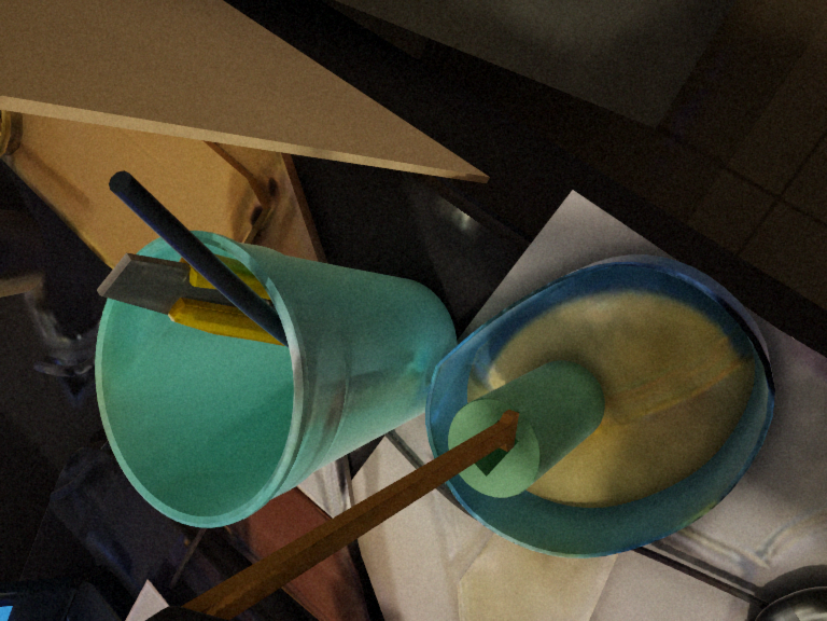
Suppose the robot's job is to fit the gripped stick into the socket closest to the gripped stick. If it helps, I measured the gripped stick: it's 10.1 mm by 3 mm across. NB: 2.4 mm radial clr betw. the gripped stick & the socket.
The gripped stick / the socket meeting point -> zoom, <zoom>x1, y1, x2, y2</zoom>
<zoom>420, 320, 580, 480</zoom>
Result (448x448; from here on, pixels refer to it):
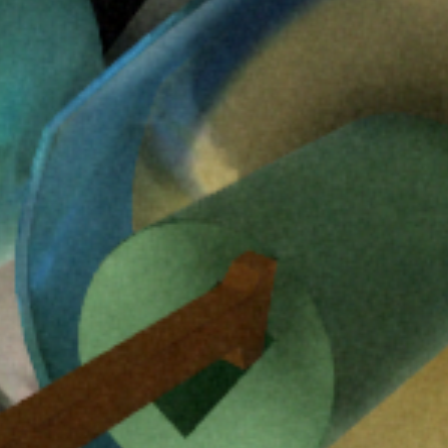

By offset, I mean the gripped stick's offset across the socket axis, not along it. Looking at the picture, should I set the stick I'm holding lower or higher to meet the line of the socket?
lower

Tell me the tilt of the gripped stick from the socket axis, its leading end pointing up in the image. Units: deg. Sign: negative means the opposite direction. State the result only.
3

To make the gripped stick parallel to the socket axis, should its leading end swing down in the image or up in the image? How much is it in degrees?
3° down

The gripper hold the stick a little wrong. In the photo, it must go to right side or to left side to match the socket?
Left side

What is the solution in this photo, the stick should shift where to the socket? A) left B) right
A

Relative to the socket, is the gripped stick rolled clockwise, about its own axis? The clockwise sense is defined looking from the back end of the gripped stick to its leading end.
no

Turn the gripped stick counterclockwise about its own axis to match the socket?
no

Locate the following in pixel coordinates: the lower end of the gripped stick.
x=255, y=303

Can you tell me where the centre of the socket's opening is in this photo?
x=202, y=360

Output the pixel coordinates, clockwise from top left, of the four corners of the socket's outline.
x=218, y=279, x=276, y=339, x=185, y=439, x=130, y=380

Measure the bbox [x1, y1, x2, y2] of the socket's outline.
[130, 279, 276, 439]

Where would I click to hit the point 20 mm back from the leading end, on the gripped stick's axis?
x=145, y=372

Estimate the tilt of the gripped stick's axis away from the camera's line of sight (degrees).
34

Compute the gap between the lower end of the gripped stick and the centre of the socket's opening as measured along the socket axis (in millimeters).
3

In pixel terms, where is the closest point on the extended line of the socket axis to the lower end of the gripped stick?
x=190, y=367

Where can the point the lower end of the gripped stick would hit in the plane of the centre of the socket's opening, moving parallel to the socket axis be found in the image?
x=266, y=296
